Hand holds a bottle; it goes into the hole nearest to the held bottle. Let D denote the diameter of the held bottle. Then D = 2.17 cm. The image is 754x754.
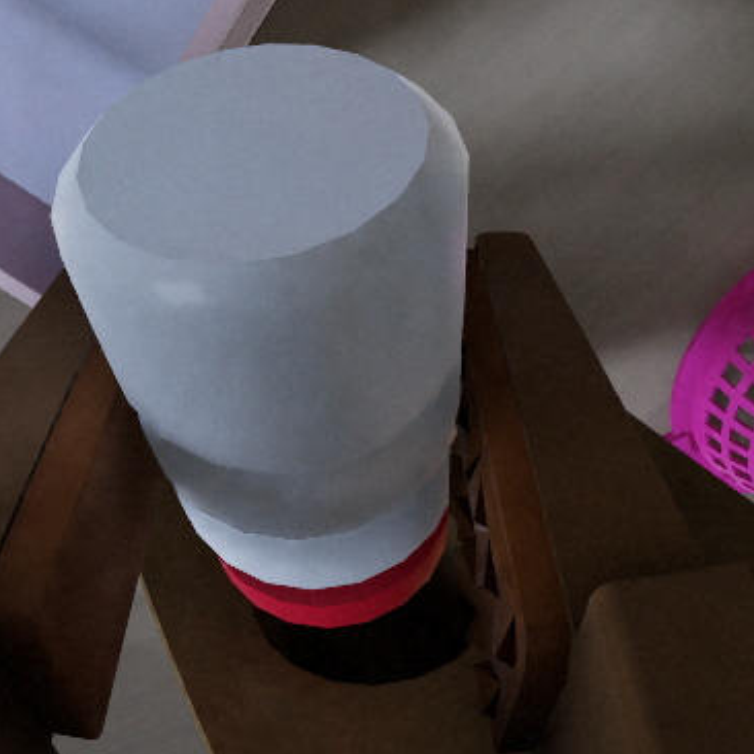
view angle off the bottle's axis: 26°
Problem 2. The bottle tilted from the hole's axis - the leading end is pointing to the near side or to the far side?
far side
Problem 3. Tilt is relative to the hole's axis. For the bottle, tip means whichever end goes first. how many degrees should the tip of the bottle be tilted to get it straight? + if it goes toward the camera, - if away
+17°
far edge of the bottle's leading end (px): (319, 430)
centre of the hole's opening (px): (374, 583)
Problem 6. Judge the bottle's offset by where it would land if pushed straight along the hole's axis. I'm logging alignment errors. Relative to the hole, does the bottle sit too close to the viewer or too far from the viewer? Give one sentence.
It sits too close to the viewer.
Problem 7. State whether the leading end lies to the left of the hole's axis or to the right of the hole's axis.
left
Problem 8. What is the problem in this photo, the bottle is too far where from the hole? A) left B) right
A
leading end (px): (331, 524)
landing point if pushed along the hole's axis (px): (343, 593)
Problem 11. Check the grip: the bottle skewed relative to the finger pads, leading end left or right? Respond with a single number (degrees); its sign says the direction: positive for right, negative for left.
4
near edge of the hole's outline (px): (391, 684)
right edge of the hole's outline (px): (495, 564)
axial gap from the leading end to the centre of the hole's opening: 10.6 mm
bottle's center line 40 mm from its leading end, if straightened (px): (273, 97)
